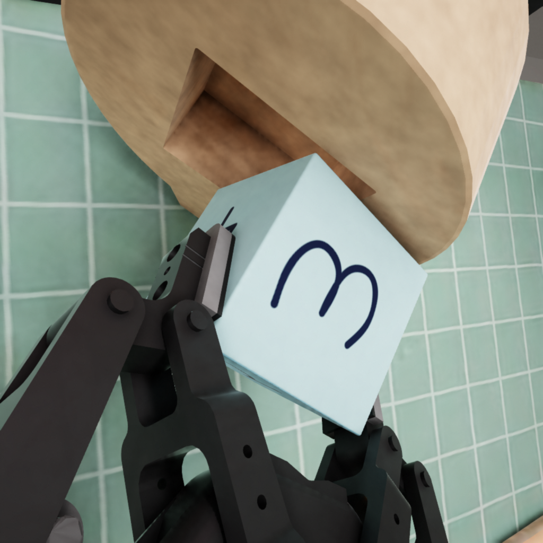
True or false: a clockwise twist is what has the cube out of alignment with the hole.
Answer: True

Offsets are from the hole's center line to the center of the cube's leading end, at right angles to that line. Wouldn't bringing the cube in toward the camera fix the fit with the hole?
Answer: Yes

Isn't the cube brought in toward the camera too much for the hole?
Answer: No

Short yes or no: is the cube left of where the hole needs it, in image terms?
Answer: No
